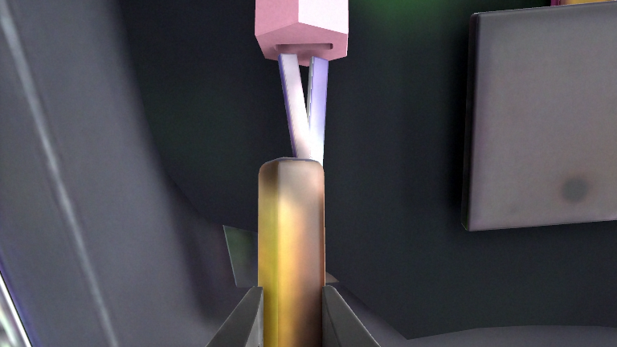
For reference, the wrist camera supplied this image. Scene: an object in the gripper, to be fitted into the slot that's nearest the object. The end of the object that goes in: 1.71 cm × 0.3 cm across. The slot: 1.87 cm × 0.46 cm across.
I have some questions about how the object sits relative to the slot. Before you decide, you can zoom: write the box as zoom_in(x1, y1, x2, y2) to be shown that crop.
zoom_in(150, 10, 420, 280)
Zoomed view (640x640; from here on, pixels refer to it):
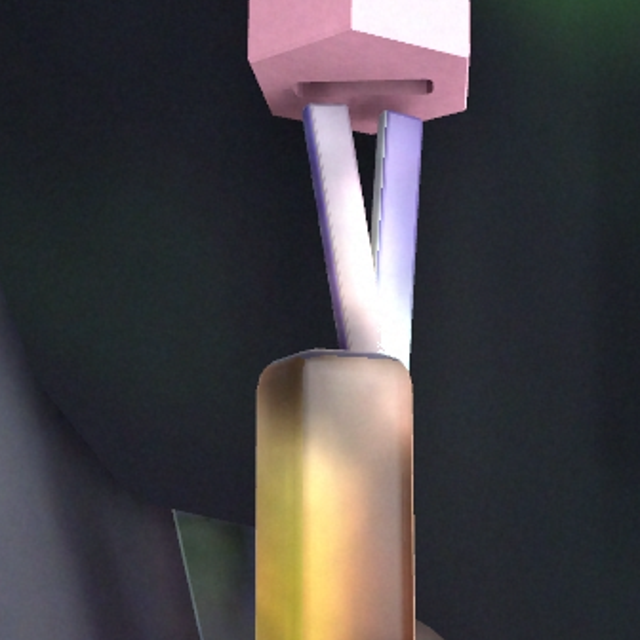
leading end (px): (364, 107)
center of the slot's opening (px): (363, 88)
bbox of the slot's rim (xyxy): [290, 78, 433, 97]
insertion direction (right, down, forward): [0.01, -0.99, 0.12]
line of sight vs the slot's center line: 65°
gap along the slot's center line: 2 mm
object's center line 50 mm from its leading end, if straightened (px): (360, 482)
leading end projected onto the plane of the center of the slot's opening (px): (364, 89)
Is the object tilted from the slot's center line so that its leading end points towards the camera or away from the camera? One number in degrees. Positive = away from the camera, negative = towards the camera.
-1
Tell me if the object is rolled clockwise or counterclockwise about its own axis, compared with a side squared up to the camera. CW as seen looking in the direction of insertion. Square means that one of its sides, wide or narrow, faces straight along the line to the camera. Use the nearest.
clockwise
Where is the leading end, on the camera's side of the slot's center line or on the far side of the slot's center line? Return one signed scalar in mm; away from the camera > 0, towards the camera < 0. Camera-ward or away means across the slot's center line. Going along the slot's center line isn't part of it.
0
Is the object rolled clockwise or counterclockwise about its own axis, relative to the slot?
clockwise
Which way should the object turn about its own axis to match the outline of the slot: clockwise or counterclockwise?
counterclockwise
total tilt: 1°
